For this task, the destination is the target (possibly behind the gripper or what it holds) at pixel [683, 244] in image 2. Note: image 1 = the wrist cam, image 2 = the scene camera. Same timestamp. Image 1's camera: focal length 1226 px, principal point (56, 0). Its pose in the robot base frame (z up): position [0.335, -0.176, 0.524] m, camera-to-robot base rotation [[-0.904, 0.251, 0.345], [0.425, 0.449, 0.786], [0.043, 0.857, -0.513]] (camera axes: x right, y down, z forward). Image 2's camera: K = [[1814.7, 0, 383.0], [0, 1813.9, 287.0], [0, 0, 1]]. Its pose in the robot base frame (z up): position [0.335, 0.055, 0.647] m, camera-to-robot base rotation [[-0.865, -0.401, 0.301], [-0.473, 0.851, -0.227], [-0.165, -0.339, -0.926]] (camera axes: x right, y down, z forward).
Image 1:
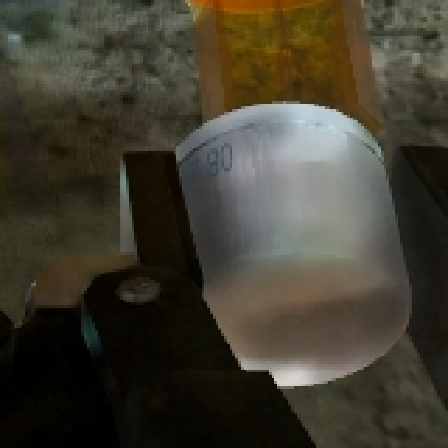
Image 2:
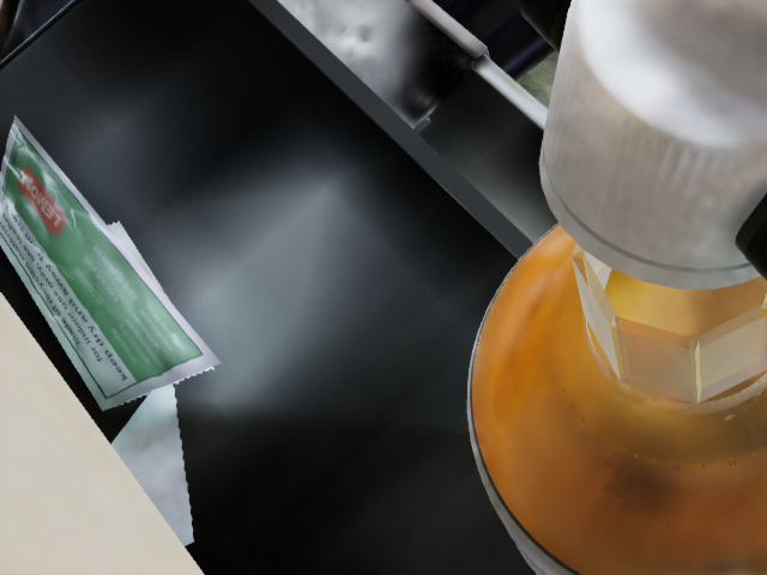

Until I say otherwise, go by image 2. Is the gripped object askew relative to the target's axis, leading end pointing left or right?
left

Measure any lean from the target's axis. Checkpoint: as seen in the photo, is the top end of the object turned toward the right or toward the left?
right

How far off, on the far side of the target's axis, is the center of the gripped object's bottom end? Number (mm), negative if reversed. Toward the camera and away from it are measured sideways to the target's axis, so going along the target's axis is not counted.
5.1

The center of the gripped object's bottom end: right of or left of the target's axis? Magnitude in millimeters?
left, 0.6 mm

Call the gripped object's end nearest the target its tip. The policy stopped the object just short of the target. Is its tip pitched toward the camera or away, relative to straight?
Its tip is pitched toward the camera.
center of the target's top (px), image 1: (293, 137)
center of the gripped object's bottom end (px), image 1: (272, 178)
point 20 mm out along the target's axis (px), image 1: (314, 271)
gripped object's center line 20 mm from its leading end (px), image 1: (290, 297)
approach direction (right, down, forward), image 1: [-0.04, -0.86, 0.51]
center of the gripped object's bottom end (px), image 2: (675, 178)
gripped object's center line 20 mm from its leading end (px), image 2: (713, 60)
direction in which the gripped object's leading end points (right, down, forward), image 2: [-0.06, 0.56, 0.83]
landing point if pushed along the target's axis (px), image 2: (676, 203)
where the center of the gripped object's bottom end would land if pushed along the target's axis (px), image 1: (266, 131)

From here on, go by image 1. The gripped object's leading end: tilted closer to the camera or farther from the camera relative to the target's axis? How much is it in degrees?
farther, 19.0°

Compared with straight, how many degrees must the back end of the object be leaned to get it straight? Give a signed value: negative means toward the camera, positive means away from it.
+19.0°
